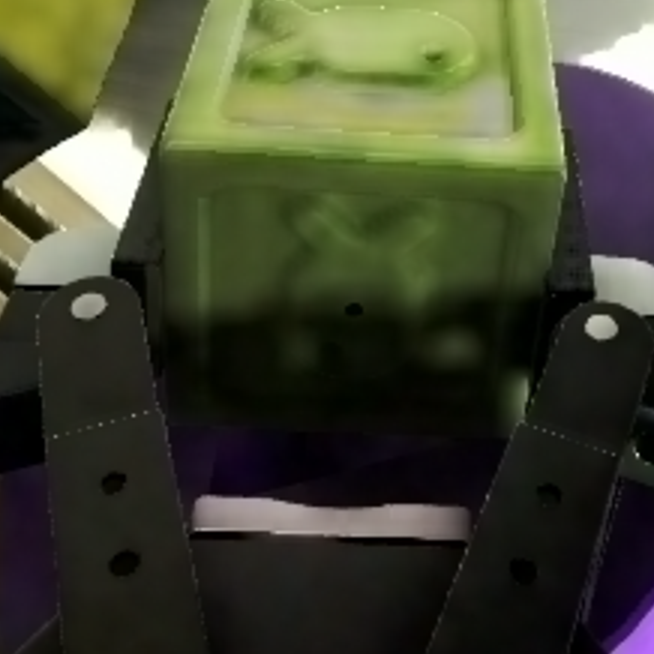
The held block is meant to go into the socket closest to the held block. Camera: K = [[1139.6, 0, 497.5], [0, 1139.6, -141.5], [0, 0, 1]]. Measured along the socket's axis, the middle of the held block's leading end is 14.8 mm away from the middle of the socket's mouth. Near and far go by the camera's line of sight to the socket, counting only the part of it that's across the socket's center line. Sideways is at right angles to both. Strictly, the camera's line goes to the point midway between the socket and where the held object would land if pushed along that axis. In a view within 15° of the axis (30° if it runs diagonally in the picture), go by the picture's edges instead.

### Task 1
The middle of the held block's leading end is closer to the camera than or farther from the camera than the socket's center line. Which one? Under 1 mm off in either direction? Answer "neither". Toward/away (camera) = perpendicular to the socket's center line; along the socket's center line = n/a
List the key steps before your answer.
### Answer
Leading end at [357, 297], socket at [368, 327]
Gap along the axis ≈ 14.8 mm
Pushed straight in, it lands at [389, 352]
Its miss has a component of 31.9 px closer to the camera
Scale that way ≈ 4.05 px/mm
Offset = 31.9 / 4.05 = 7.9 mm
Answer: closer
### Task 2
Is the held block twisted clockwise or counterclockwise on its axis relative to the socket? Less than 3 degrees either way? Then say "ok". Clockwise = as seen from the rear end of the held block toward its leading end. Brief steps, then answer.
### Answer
Across its leading end, its midline runs from [199, 289] to [512, 304]
Matched to the socket, that would run from [198, 289] to [512, 304]
So it's rolled about 0°
Answer: ok
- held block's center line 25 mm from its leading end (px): [365, 185]
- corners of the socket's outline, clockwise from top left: [254, 252], [502, 180], [517, 424], [205, 508]
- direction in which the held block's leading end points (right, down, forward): [-0.11, 0.89, 0.44]
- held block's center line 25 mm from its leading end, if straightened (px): [298, 195]
